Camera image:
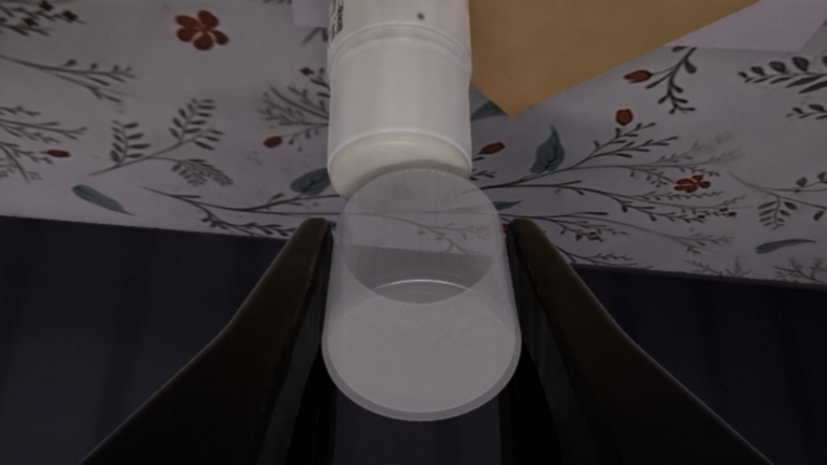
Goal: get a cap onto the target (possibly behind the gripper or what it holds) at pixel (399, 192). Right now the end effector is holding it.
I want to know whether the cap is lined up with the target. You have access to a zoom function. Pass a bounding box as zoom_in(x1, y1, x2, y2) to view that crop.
zoom_in(220, 95, 590, 465)
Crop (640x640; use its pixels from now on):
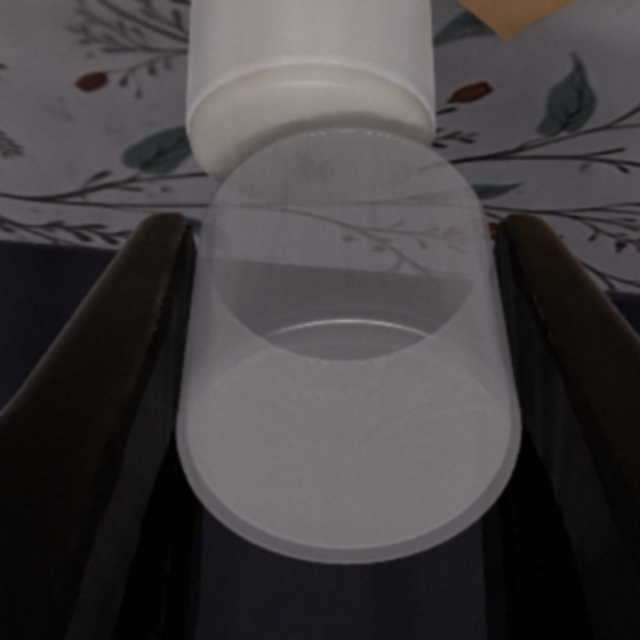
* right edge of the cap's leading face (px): (490, 252)
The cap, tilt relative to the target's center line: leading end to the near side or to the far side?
far side
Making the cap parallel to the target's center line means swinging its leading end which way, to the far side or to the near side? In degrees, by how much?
near side, 29 degrees
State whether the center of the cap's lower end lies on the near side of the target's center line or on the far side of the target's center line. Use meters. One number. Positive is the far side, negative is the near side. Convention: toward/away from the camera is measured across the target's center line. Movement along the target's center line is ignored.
0.0004
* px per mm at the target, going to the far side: 5.5
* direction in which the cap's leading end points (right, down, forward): [-0.01, -0.56, 0.83]
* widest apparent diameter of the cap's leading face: 291 px
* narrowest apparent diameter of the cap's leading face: 239 px
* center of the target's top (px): (311, 168)
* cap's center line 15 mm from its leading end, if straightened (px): (347, 414)
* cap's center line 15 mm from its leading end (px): (347, 360)
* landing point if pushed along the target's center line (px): (343, 169)
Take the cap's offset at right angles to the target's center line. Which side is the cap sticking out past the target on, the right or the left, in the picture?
right
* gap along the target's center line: 0.0086 m
